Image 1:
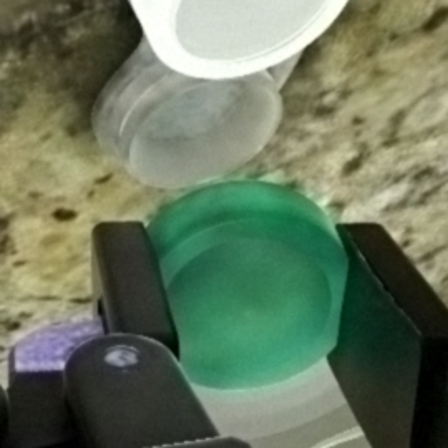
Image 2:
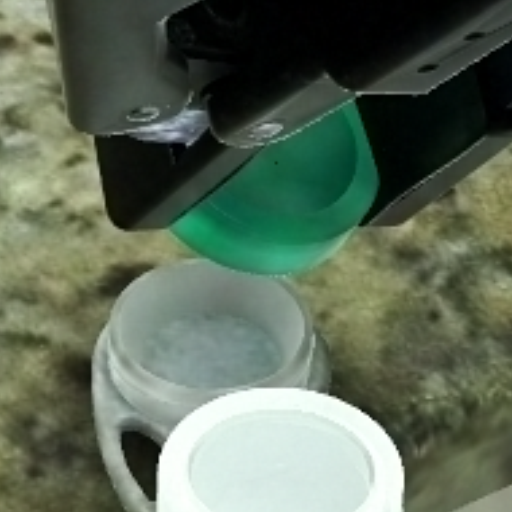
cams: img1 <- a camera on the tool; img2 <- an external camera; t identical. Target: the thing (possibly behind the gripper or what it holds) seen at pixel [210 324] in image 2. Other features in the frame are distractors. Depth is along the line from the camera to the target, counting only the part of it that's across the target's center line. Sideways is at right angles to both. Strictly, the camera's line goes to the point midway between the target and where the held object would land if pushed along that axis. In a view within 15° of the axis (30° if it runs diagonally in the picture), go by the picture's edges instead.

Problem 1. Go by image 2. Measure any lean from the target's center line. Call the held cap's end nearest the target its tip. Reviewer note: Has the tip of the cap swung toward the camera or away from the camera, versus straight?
The tip has swung 15° away from the camera.
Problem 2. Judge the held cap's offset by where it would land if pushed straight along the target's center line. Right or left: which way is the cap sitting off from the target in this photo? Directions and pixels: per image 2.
right
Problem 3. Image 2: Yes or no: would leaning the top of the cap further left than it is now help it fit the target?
yes
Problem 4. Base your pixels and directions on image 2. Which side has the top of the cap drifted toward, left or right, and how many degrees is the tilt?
Right, 21°
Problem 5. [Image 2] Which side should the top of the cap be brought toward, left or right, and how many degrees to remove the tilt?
Left, 21°
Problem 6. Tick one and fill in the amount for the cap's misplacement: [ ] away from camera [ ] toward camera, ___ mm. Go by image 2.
Away from camera, 2.5 mm
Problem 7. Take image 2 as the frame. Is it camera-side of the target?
No.
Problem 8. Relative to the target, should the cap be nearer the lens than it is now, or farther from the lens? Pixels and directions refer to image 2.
Nearer
